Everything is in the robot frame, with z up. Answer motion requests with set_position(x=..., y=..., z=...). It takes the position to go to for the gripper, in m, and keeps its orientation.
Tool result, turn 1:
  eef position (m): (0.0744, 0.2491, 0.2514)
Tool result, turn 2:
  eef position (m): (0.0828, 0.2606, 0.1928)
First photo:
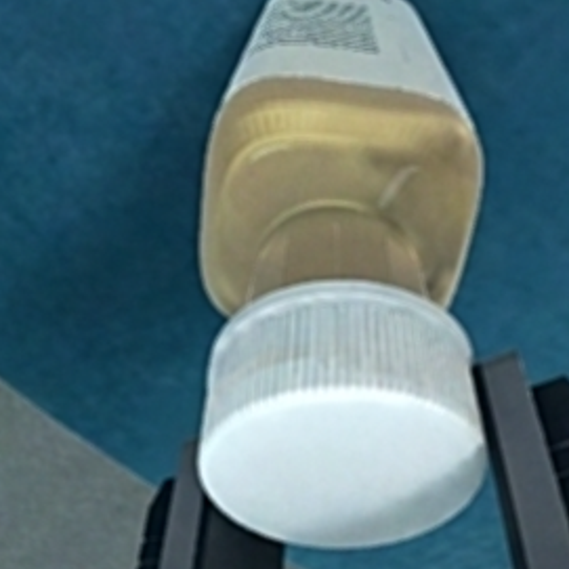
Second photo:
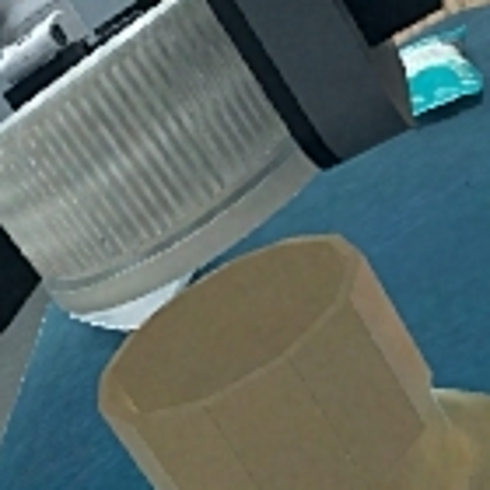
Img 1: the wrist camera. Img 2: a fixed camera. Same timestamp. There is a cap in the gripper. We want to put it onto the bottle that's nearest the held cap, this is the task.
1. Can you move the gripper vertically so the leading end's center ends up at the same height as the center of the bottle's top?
set_position(x=0.0828, y=0.2606, z=0.1809)

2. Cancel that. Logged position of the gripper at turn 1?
(0.0744, 0.2491, 0.2514)
